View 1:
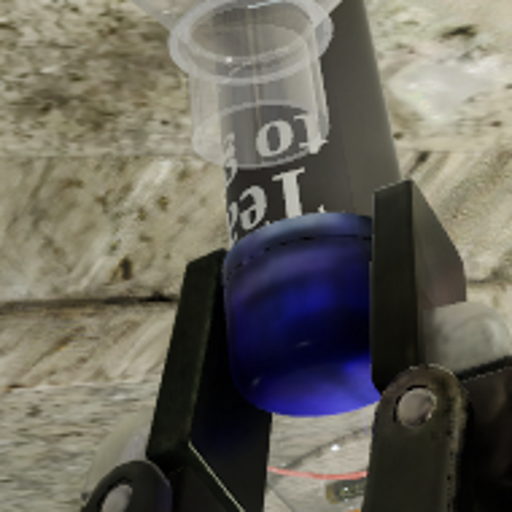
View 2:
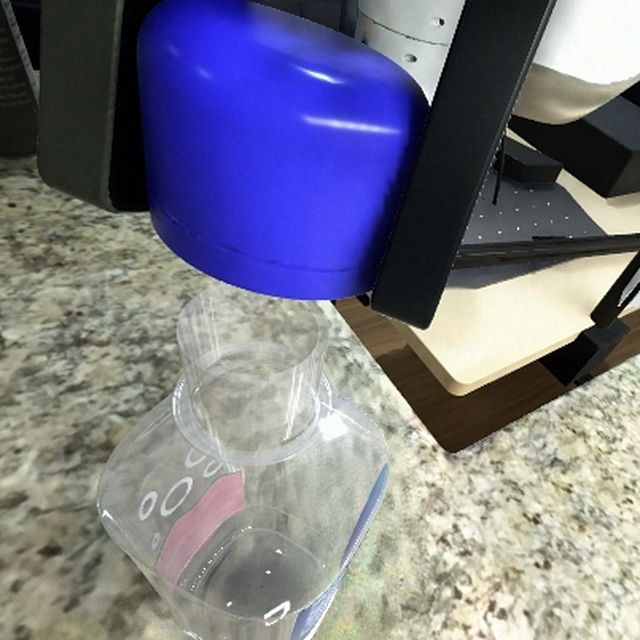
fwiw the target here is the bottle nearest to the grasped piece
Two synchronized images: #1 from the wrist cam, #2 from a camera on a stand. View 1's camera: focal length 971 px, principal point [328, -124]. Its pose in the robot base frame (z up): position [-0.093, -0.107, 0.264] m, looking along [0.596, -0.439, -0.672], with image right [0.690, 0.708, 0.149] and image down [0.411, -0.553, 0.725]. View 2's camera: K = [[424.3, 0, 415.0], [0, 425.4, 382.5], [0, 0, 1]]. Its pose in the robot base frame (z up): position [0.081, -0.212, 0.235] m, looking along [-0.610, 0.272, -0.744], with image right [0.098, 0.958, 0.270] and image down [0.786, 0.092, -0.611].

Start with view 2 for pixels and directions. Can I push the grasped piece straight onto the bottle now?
Not yet. Tilt the grasped piece's tail end 3° left and 5° towards the camera, pivoting on its leading end. Move the grasped piece 0.40 cm left and 0.50 cm away from the camera. Then slide it straight on.
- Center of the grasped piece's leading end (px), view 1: [314, 259]
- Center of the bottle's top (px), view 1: [261, 135]
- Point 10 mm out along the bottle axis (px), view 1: [267, 187]
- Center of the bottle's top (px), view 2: [256, 327]
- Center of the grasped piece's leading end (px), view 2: [286, 229]
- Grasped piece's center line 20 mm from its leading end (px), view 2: [306, 46]
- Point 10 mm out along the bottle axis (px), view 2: [256, 282]
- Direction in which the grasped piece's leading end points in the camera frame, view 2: [-0.31, 0.67, 0.68]
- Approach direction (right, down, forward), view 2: [-0.27, 0.61, 0.74]
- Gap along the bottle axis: 2.37 cm
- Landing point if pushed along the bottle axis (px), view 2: [280, 349]
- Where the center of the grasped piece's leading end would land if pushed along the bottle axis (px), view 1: [296, 131]
